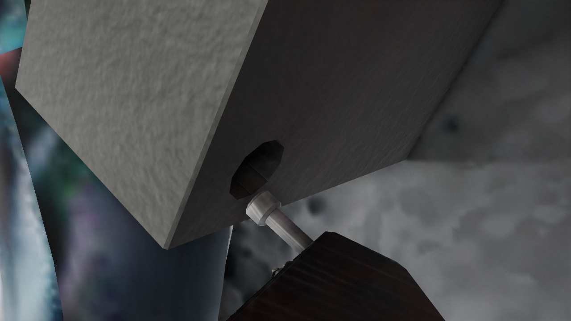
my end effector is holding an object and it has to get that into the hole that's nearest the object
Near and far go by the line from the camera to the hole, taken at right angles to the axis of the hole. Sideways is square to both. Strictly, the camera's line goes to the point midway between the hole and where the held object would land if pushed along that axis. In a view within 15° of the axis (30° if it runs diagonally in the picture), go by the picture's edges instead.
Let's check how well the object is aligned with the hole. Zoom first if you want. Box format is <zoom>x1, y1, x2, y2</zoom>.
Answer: <zoom>180, 130, 330, 280</zoom>
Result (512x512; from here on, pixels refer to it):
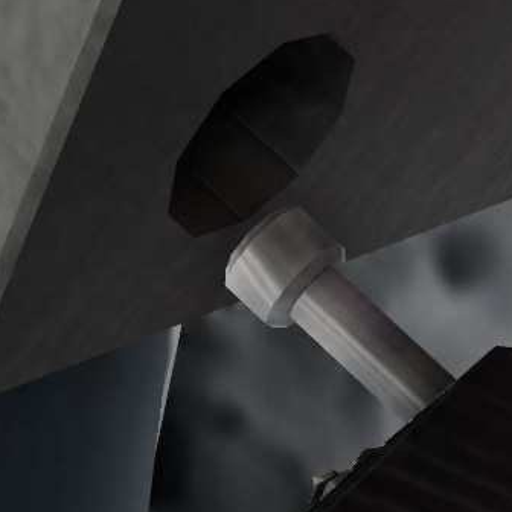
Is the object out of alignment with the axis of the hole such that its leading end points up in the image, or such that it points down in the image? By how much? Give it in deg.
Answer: 0°
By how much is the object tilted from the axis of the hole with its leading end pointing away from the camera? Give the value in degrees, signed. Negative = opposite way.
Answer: -8
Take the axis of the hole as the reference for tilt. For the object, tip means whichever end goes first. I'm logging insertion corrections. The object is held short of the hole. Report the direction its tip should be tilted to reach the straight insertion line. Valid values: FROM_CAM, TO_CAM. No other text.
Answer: FROM_CAM
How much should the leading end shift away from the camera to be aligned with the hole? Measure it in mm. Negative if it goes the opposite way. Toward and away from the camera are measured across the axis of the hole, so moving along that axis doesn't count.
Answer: 0.2
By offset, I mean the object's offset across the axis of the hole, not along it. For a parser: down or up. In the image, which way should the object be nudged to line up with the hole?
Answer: up
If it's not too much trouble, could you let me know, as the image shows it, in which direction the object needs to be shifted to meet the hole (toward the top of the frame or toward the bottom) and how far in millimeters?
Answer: Toward the top of the frame, 3.2 mm
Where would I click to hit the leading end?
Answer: (257, 241)
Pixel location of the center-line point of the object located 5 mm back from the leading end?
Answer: (351, 328)
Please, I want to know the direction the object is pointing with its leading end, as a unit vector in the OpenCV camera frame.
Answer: [-0.72, -0.63, 0.28]
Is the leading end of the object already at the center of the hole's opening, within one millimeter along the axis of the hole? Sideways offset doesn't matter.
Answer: No
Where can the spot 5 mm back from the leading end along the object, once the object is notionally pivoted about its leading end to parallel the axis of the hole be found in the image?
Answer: (347, 324)
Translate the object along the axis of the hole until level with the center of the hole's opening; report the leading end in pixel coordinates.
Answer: (206, 194)
